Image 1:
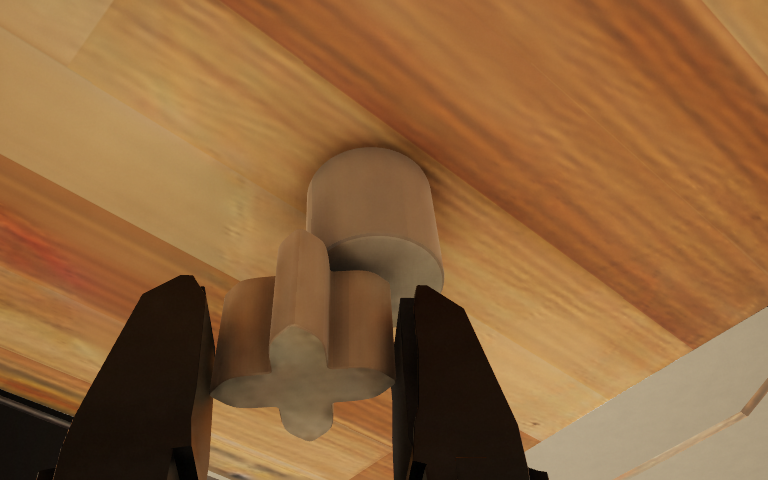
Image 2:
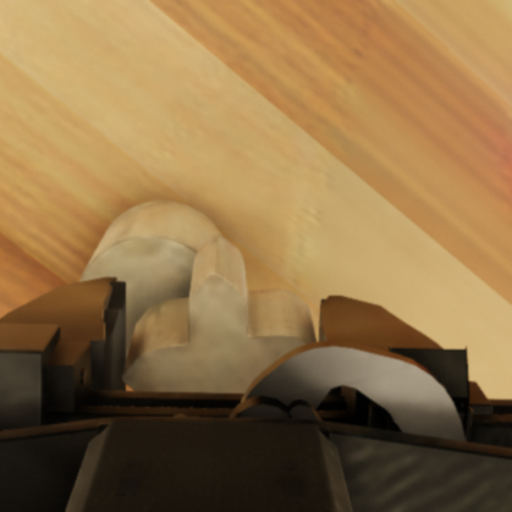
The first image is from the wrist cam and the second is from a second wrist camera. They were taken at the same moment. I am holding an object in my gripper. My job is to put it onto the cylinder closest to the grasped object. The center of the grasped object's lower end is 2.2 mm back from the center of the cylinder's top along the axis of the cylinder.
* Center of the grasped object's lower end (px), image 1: (307, 290)
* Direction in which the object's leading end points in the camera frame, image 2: [-0.04, -0.28, 0.96]
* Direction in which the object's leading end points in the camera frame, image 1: [-0.04, -0.67, 0.75]
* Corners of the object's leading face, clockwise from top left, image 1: (221, 296), (299, 224), (393, 283), (314, 346)
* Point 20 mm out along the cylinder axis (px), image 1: (380, 363)
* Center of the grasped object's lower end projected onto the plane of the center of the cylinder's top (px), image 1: (307, 282)
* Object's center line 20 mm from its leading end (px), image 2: (221, 358)
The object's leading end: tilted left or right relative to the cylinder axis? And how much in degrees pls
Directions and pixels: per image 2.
Left, 1.2°
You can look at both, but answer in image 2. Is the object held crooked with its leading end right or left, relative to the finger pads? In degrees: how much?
Left, 0.1°
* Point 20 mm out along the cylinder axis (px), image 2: (139, 345)
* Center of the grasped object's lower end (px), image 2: (222, 317)
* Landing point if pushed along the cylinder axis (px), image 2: (223, 313)
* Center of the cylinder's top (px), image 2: (150, 307)
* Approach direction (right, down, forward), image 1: [-0.06, -0.67, 0.74]
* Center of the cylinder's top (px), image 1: (375, 286)
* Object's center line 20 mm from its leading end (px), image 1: (303, 368)
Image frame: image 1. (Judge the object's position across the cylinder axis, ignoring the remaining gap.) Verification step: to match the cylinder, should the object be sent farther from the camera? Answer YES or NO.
YES
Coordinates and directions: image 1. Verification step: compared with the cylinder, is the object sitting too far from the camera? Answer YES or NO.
NO
